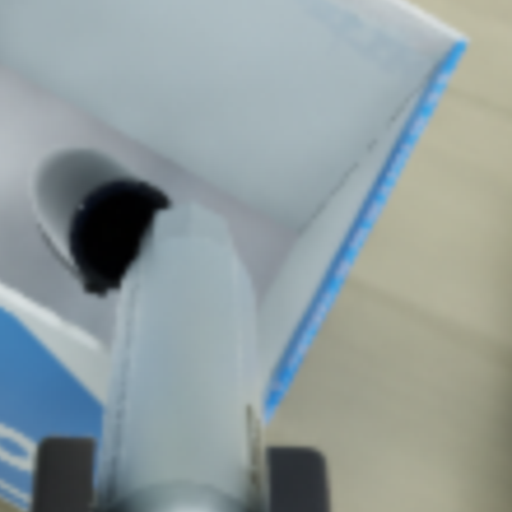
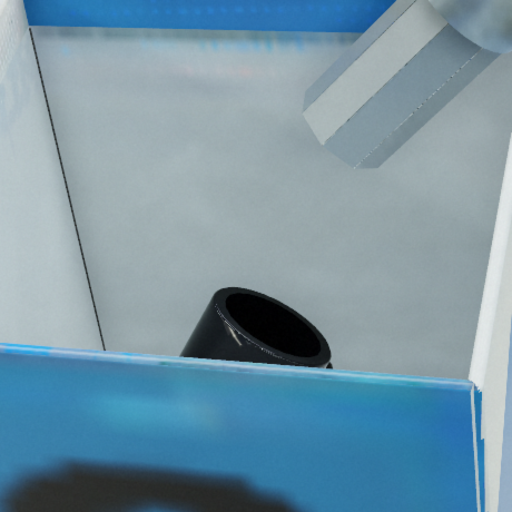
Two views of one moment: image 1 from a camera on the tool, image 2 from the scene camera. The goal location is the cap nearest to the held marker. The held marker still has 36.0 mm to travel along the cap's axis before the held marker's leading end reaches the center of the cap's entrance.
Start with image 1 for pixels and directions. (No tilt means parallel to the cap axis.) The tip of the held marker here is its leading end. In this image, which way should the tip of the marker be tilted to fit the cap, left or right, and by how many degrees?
Left, 19 degrees

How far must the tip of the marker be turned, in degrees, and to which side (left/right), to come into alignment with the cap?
19 degrees, left

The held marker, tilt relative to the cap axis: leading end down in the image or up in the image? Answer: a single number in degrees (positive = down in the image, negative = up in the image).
-3

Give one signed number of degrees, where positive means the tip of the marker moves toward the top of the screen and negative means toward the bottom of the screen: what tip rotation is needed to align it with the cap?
-3

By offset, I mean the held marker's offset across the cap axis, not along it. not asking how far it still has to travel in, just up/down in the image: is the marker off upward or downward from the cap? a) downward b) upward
b

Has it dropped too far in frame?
No

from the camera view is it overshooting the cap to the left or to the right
to the right

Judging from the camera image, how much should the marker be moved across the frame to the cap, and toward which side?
0.9 mm toward the left
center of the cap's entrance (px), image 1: x=125, y=236
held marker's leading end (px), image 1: x=187, y=247
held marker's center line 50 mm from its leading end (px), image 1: x=182, y=361
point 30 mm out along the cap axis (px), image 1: x=172, y=280
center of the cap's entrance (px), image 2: x=273, y=324
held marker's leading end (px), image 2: x=341, y=129
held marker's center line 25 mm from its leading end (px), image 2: x=451, y=23
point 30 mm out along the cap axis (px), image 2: x=361, y=173
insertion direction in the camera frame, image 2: [-0.42, 0.80, 0.42]
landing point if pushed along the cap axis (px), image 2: x=235, y=315
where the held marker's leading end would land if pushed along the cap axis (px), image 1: x=129, y=197

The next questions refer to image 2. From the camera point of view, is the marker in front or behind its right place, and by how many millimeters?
In front, 4.4 mm

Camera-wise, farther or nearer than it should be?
Nearer
